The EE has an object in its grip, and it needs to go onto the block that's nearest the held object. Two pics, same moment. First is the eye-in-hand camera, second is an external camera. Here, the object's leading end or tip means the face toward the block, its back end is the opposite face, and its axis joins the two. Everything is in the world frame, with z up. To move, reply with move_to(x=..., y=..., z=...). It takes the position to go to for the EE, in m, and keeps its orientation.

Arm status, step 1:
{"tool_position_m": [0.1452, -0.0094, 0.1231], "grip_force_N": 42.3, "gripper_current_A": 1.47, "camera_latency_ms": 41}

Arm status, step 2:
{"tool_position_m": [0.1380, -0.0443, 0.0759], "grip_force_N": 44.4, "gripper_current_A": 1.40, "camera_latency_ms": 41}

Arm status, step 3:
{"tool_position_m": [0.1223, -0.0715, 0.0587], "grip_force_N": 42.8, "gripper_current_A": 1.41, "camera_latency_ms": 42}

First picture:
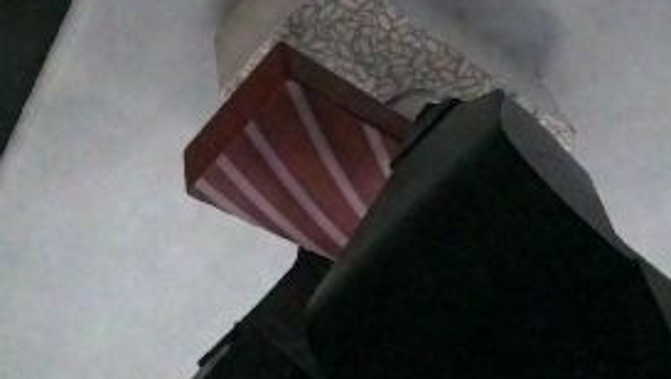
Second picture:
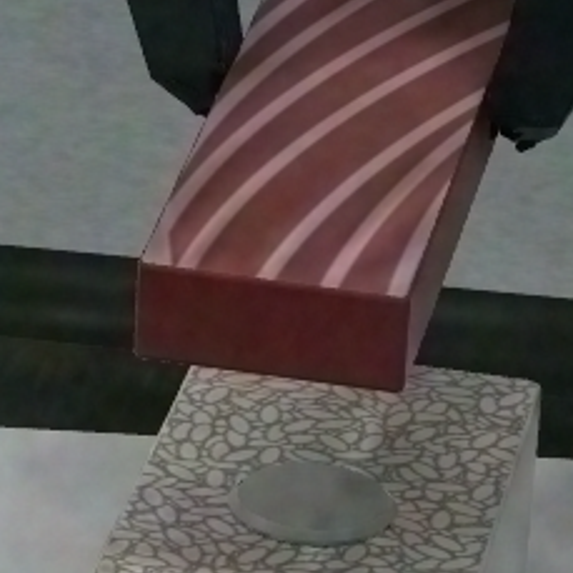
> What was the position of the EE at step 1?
[0.1452, -0.0094, 0.1231]

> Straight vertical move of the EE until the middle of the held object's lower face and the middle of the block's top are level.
move_to(x=0.1223, y=-0.0715, z=0.0328)

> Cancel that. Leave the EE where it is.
move_to(x=0.1223, y=-0.0715, z=0.0587)
